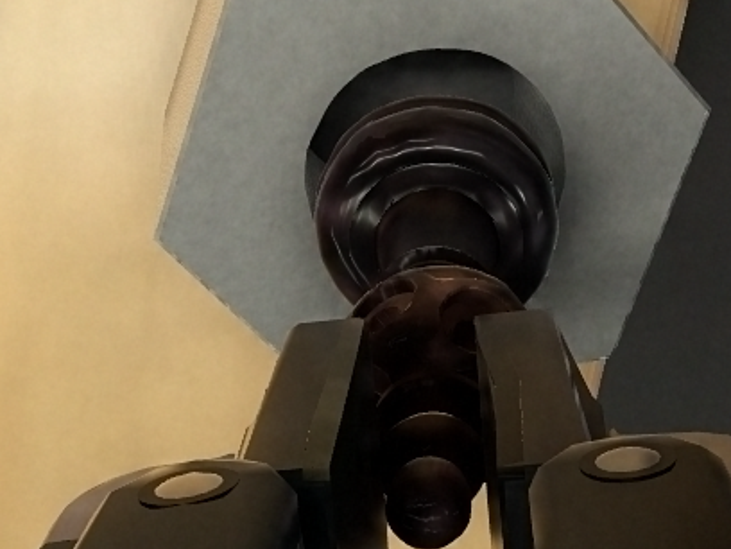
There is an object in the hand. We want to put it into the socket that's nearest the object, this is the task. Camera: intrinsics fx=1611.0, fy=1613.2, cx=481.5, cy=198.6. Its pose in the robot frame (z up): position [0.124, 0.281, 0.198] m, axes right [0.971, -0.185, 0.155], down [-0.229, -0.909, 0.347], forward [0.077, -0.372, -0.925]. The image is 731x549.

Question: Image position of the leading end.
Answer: (436, 203)

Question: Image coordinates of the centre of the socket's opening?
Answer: (436, 174)

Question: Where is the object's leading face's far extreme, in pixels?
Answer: (475, 305)

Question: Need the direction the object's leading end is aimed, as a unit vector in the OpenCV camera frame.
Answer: [-0.02, -0.37, 0.93]

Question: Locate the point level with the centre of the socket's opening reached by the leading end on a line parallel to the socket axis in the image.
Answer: (433, 193)

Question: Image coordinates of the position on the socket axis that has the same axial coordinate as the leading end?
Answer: (440, 184)

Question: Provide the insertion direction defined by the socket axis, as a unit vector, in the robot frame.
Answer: [0.00, 0.00, -1.00]

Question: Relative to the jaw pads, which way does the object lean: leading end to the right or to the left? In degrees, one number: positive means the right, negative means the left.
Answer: 1

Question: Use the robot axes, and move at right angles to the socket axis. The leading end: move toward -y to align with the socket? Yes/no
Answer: No

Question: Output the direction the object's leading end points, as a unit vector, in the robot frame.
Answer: [0.14, -0.01, -0.99]

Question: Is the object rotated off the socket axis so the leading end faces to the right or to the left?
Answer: Right

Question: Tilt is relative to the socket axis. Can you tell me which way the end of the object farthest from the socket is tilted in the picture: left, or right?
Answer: Left

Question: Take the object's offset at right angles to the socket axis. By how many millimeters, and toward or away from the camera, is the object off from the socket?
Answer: 2 mm away from the camera.
